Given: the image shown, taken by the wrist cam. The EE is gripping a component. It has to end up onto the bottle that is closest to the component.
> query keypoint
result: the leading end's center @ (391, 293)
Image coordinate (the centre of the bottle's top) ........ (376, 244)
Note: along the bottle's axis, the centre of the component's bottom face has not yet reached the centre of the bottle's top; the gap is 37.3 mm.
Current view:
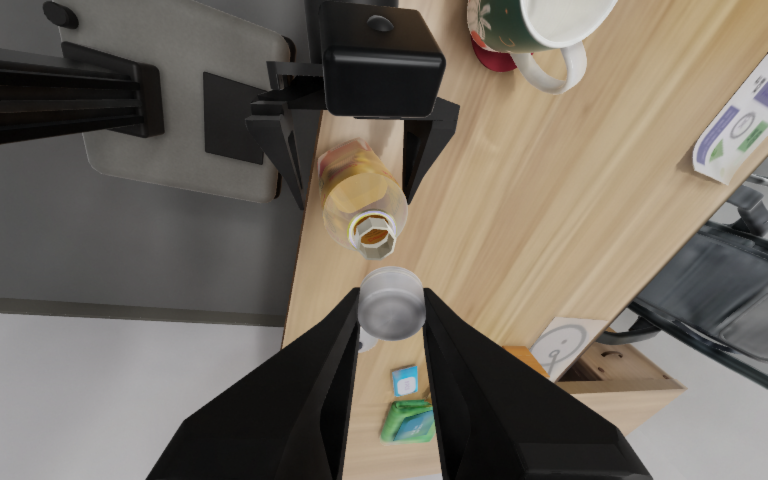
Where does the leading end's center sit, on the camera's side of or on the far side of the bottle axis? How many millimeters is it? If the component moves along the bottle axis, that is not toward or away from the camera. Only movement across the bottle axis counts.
far side, 5 mm

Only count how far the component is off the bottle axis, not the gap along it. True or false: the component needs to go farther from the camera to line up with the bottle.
False

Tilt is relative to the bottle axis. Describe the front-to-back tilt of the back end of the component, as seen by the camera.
Leaning toward the camera

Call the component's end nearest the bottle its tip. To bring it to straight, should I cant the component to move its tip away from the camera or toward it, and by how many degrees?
Tip toward the camera, 6°

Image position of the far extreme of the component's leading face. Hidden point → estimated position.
(398, 316)

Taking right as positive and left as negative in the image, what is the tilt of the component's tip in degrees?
11°

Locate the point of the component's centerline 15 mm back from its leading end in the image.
(391, 316)

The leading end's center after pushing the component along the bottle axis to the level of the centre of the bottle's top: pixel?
(377, 251)

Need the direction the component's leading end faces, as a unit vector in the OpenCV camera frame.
[0.02, -0.46, 0.89]

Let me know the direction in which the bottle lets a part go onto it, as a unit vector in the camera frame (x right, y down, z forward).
[-0.20, -0.48, 0.85]

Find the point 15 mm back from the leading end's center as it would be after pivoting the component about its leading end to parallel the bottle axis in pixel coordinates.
(399, 317)
